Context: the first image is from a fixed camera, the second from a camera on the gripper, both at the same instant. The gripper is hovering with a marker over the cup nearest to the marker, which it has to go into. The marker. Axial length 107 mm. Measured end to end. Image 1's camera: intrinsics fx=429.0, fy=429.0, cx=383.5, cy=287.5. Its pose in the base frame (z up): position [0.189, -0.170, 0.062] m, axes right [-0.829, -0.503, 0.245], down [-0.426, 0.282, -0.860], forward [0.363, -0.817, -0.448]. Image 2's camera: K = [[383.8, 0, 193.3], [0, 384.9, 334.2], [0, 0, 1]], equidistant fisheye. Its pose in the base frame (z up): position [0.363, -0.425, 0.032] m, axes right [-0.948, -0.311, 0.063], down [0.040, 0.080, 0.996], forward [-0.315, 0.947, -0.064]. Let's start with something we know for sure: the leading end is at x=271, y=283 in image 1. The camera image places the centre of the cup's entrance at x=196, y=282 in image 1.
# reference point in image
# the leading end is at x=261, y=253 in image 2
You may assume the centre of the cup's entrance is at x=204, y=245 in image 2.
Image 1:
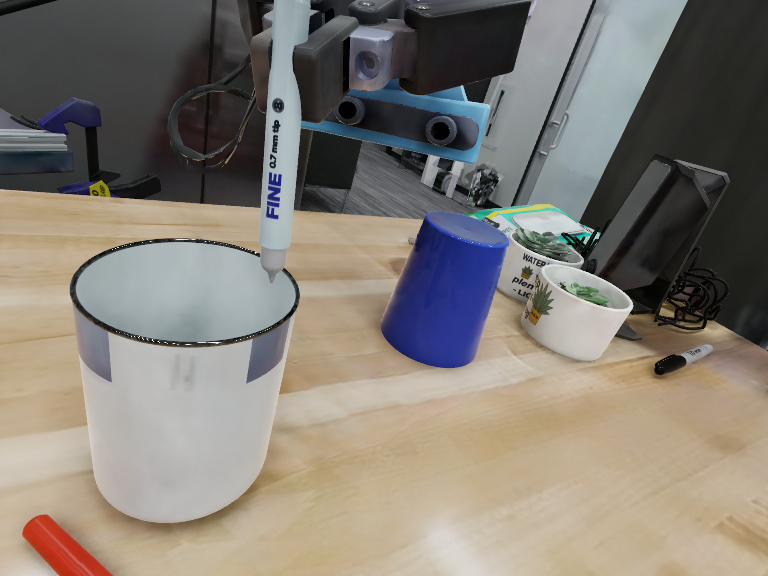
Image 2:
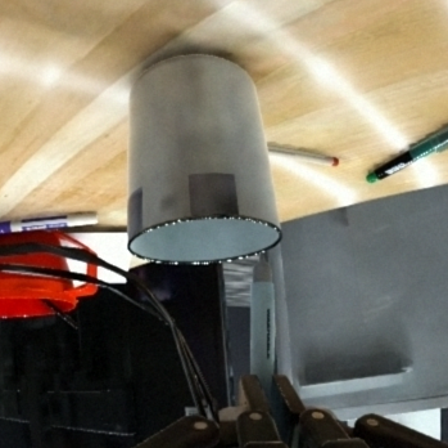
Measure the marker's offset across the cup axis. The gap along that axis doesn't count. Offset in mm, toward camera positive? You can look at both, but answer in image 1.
7 mm
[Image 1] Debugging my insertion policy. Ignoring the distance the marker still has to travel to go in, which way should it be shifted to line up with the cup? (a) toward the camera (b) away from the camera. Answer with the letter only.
b
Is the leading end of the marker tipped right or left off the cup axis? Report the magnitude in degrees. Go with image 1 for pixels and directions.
3.3° right
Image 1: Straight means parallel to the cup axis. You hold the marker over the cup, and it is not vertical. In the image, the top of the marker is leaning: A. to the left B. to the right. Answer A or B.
A
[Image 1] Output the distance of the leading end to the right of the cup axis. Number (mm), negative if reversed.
25
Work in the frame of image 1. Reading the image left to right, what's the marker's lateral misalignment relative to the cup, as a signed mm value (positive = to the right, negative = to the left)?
+25 mm
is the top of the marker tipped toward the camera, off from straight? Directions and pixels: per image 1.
no
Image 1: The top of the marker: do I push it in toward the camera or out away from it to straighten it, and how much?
In toward the camera, 4.4 degrees
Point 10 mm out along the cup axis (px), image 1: x=198, y=257
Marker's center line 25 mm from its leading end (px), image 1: x=276, y=214
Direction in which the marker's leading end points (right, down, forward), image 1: [-0.17, 0.90, 0.40]
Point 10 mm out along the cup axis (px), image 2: x=206, y=265
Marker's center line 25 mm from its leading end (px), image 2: x=262, y=306
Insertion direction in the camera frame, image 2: [-0.06, -1.00, 0.06]
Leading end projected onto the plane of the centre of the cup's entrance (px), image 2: x=260, y=239
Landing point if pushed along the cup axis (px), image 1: x=269, y=299
